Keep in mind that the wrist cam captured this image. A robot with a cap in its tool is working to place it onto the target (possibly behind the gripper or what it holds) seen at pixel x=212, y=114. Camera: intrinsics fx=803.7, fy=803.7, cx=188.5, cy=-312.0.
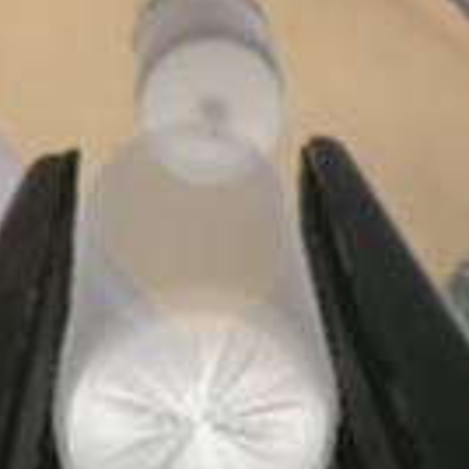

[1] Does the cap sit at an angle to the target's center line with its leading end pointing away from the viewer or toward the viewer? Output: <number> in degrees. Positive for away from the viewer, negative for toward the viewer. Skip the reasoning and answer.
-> -3
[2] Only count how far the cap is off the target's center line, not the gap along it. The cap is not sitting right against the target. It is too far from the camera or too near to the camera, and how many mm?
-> Too far from the camera, by 1 mm.
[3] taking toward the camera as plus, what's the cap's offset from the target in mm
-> -1 mm
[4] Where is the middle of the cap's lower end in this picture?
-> (186, 228)
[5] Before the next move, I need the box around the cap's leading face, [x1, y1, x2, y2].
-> [76, 118, 295, 337]
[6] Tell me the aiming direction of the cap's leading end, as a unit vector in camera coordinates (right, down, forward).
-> [-0.04, -0.01, 1.00]
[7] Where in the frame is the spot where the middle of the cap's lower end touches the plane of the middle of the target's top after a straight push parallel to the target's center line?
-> (179, 128)
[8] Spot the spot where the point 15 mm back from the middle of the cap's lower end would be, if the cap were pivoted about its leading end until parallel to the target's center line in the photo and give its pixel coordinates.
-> (193, 321)
